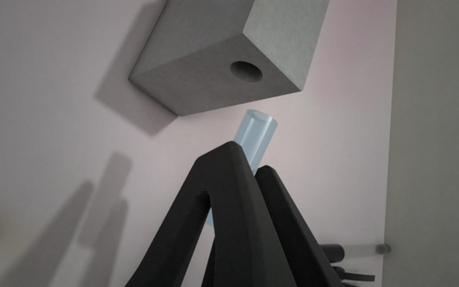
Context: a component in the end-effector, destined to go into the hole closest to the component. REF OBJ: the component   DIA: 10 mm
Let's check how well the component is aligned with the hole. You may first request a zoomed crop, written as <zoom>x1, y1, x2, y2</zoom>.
<zoom>200, 10, 360, 170</zoom>
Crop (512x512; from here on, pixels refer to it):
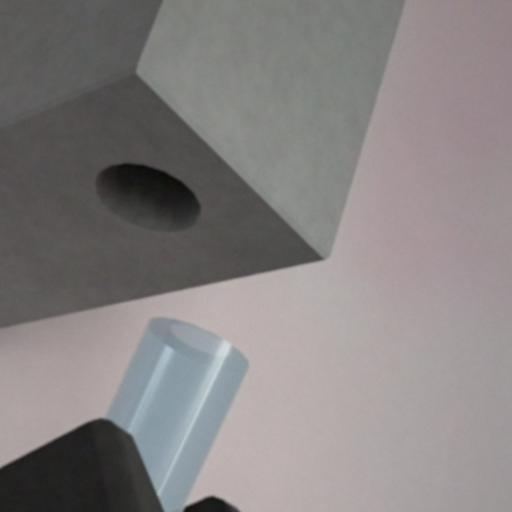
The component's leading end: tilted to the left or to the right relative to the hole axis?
right
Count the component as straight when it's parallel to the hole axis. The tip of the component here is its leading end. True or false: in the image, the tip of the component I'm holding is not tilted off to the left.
True
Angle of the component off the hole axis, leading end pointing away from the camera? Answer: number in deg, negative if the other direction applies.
-10
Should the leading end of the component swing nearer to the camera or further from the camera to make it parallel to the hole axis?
further
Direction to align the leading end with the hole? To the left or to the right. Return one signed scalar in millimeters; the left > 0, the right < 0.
+8.9
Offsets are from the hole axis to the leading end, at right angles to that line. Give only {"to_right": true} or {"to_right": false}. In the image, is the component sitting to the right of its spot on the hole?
{"to_right": true}
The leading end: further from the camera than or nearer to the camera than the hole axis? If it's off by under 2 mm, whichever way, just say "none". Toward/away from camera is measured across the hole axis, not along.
nearer
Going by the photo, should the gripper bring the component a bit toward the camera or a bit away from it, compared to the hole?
A bit away from the camera, 2.4 mm.
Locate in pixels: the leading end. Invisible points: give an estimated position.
[200, 340]
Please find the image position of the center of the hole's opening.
[147, 198]
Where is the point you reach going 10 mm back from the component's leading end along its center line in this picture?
[154, 439]
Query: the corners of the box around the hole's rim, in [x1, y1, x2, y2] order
[95, 163, 200, 232]
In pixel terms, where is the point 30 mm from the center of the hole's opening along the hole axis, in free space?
[44, 478]
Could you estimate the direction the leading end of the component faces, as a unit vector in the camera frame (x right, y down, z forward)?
[0.42, -0.89, 0.20]
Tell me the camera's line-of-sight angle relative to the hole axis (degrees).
57
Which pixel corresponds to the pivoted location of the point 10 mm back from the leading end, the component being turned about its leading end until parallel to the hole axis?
[167, 438]
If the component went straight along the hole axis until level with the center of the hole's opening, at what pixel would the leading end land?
[241, 216]
